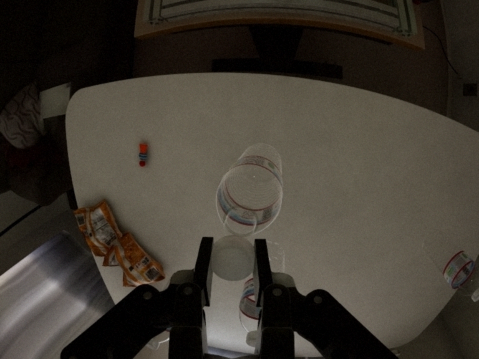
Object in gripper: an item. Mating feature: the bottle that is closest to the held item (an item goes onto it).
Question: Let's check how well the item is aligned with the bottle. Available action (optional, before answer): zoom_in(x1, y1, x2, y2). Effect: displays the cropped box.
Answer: zoom_in(160, 190, 270, 300)
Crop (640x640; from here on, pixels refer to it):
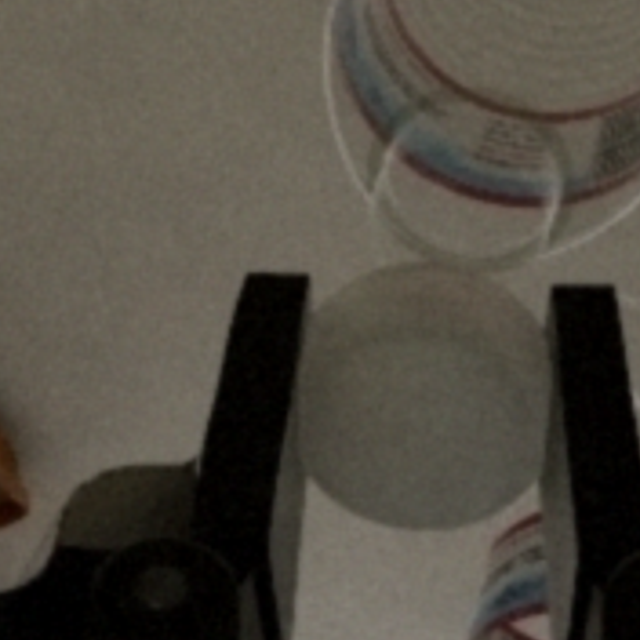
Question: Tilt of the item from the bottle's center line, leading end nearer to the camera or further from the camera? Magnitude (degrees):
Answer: further, 15°
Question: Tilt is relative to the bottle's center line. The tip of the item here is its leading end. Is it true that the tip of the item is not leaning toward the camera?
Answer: Yes
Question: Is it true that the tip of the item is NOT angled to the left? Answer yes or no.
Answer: no
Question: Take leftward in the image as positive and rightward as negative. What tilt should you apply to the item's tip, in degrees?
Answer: -7°
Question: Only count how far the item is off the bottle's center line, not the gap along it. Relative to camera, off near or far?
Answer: Far
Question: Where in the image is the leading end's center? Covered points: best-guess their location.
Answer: x=423, y=378
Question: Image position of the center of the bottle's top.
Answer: x=457, y=224
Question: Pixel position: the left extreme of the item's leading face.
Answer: x=297, y=345
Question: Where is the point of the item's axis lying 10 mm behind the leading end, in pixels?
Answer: x=423, y=422
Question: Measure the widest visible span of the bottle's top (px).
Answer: 182 px
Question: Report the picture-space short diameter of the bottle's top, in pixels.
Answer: 150 px
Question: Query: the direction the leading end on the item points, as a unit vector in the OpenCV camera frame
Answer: [-0.03, -0.11, 0.99]
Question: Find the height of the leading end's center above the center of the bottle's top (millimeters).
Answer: 23 mm
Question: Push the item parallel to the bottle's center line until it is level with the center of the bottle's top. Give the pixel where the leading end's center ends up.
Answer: x=458, y=265
